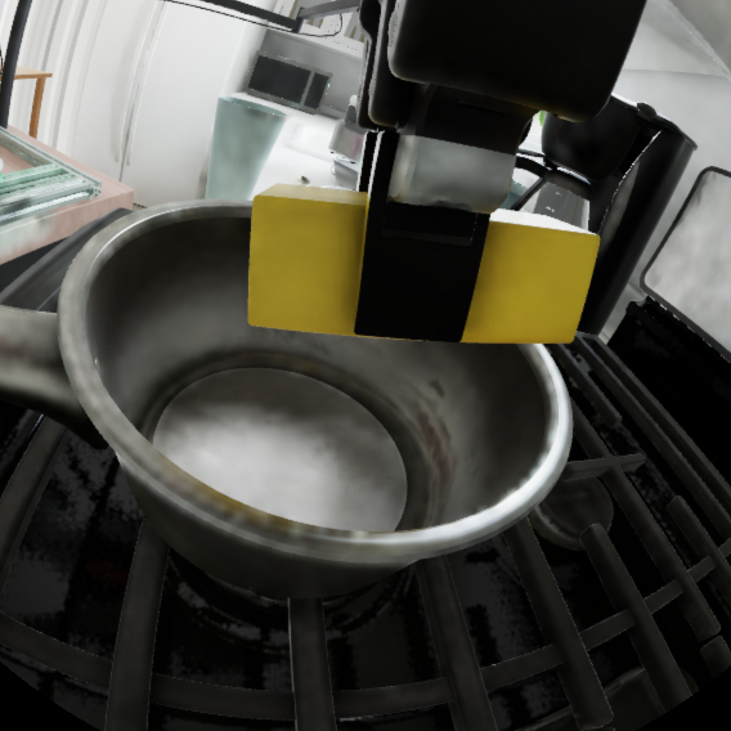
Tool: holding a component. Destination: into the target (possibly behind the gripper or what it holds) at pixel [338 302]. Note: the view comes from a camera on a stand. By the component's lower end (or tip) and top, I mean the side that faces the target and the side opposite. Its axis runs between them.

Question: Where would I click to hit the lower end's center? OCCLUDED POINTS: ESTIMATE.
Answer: [416, 317]
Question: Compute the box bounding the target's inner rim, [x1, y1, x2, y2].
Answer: [80, 205, 550, 531]
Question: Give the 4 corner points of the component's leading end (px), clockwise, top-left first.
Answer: [268, 283], [527, 304], [573, 344], [246, 327]
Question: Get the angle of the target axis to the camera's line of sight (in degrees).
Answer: 61
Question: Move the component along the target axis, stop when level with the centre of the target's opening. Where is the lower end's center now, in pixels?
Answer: [395, 357]
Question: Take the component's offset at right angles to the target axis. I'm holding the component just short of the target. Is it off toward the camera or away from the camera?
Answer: It's off toward the camera.
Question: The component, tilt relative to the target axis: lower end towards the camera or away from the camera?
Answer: Towards
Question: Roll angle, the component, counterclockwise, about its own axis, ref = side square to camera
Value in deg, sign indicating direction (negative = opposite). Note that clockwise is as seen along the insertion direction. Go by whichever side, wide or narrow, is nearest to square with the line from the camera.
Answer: 15
